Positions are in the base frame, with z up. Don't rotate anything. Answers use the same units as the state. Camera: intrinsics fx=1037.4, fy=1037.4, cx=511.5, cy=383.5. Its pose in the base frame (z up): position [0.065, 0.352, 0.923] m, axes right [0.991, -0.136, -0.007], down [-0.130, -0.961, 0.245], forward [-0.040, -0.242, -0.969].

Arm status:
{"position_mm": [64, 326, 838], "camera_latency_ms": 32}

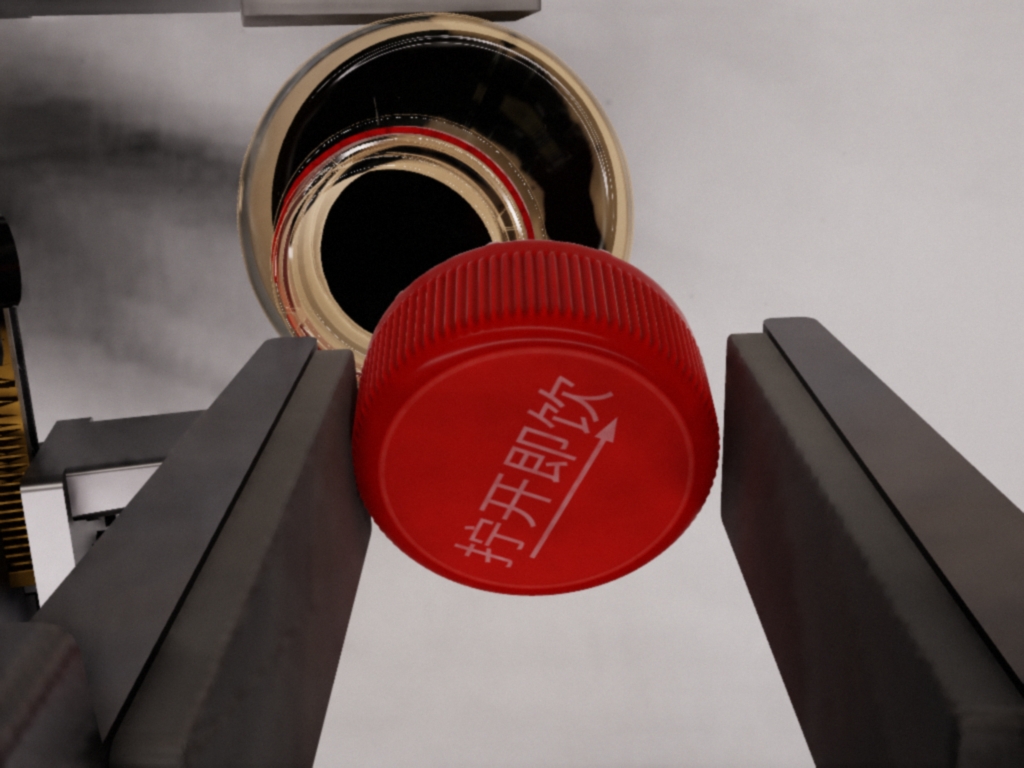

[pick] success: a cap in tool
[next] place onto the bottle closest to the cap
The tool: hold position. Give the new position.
[64, 326, 838]
